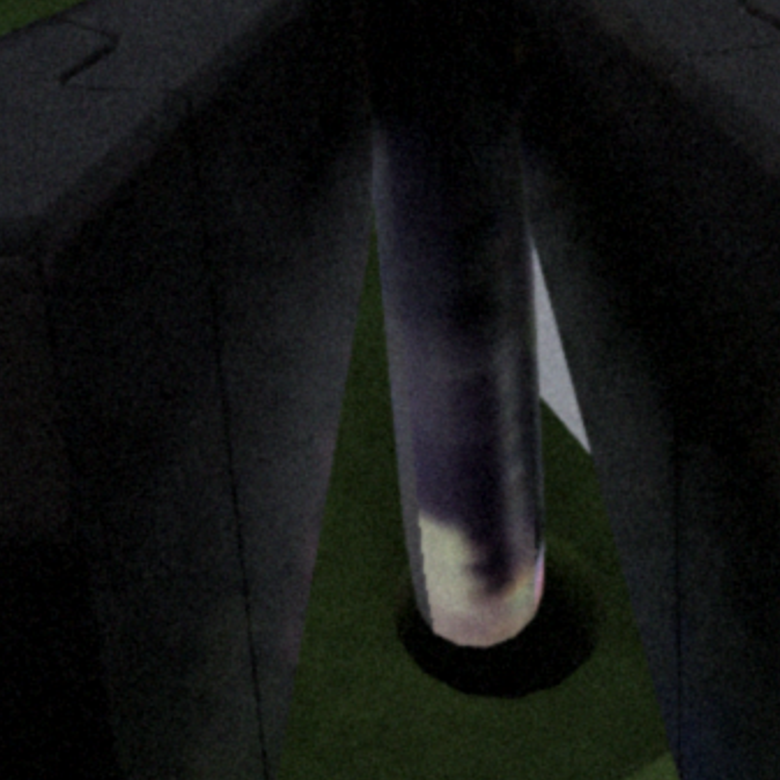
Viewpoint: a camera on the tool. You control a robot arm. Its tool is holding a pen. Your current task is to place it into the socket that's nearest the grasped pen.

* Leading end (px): (479, 596)
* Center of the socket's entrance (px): (499, 606)
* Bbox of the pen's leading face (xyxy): [415, 541, 542, 654]
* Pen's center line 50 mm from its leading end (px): (451, 187)
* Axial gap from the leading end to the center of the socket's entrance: 0.6 mm
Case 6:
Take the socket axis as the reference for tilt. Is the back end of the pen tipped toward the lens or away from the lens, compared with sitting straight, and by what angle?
Toward the lens, 7°
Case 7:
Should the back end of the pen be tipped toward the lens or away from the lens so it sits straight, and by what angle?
Away from the lens, 7°
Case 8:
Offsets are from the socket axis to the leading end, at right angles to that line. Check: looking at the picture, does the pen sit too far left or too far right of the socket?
Too far left
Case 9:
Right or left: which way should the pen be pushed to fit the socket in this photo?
It should be pushed to the right.
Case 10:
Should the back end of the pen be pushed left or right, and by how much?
Right, 3°
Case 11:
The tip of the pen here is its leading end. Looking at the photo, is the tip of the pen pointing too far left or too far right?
It's pointing too far right.
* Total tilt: 8°
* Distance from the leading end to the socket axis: 1.6 mm
